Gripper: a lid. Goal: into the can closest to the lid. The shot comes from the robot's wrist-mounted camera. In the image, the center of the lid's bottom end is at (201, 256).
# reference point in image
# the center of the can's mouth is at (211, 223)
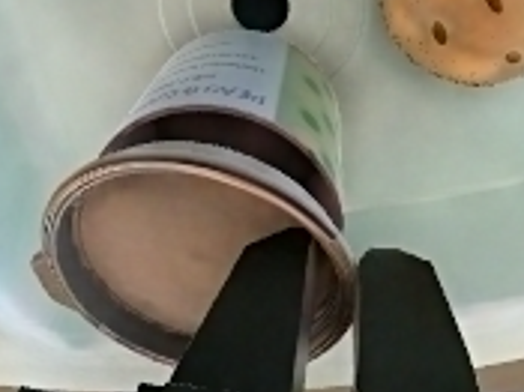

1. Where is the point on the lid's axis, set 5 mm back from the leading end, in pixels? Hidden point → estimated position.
(196, 274)

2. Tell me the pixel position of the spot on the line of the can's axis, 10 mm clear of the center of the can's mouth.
(203, 249)

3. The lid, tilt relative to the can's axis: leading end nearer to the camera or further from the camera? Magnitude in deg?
6 deg nearer

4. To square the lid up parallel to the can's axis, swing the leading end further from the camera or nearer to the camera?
Further

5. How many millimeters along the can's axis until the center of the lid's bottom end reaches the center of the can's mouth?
18.6 mm

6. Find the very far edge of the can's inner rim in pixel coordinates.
(187, 302)

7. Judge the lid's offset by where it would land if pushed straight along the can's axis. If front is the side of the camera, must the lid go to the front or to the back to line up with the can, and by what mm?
To the back, 5.6 mm.

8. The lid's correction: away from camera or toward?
Away from the camera.

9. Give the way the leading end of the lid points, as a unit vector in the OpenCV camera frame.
[0.16, -0.55, 0.82]

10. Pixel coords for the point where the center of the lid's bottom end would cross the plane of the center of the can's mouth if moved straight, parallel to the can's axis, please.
(217, 205)
